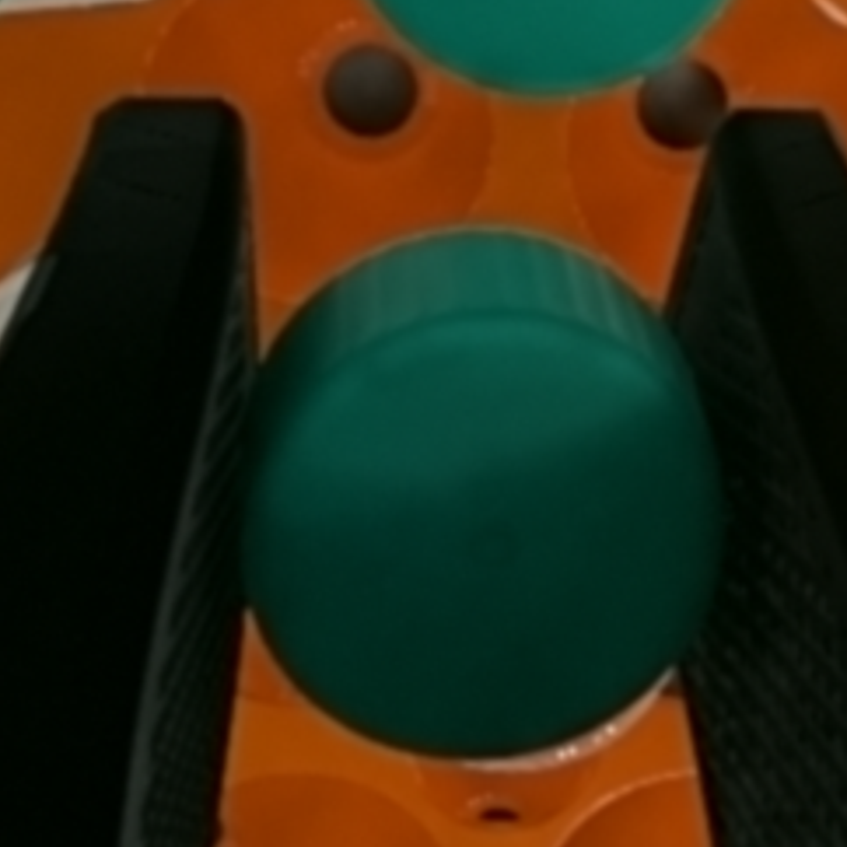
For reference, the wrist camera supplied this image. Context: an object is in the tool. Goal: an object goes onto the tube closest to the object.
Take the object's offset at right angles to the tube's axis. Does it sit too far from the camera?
No.
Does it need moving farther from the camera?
Yes.
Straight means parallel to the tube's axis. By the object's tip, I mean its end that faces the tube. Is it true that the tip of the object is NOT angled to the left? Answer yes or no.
no
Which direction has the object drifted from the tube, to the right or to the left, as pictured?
It has drifted to the left.
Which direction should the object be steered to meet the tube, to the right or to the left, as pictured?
It should be steered to the right.
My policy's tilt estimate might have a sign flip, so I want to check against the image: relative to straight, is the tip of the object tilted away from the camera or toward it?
The tip is tilted toward the camera.
